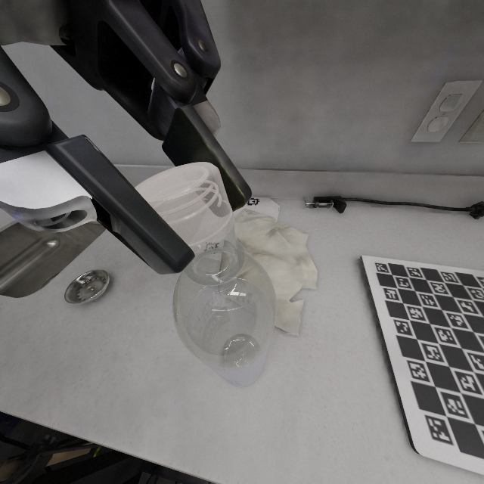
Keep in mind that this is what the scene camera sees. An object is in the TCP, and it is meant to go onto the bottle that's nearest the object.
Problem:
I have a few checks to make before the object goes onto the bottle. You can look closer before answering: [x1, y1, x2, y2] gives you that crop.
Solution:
[120, 140, 280, 300]
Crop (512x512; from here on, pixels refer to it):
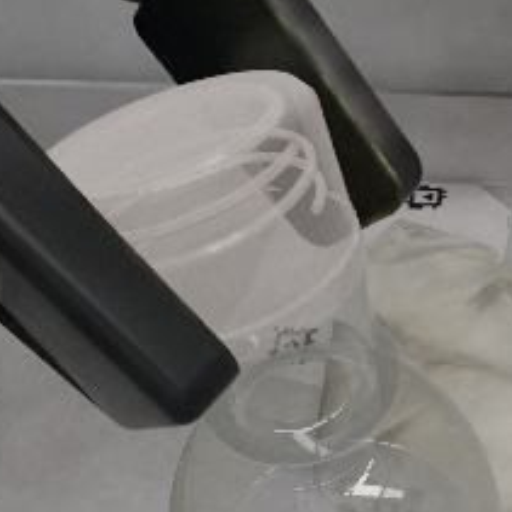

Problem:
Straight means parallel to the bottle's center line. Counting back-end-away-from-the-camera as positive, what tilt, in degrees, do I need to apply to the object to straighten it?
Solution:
-7 degrees

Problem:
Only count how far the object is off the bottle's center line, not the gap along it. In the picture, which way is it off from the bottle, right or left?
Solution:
left

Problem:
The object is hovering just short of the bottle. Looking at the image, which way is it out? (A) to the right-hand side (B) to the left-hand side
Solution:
B

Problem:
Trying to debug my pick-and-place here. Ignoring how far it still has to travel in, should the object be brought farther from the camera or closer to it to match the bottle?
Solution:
Farther

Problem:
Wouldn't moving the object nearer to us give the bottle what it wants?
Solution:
No
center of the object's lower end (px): [244, 278]
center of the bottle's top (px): [298, 365]
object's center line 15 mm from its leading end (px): [187, 166]
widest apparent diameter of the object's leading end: 261 px
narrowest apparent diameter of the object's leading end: 134 px
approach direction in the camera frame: [0.05, 0.69, 0.72]
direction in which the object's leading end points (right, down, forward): [0.22, 0.72, 0.66]
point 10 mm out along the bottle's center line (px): [286, 319]
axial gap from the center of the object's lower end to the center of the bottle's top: 19.9 mm
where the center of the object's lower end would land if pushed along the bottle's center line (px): [276, 377]
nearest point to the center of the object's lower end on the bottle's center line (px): [271, 265]
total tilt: 11°
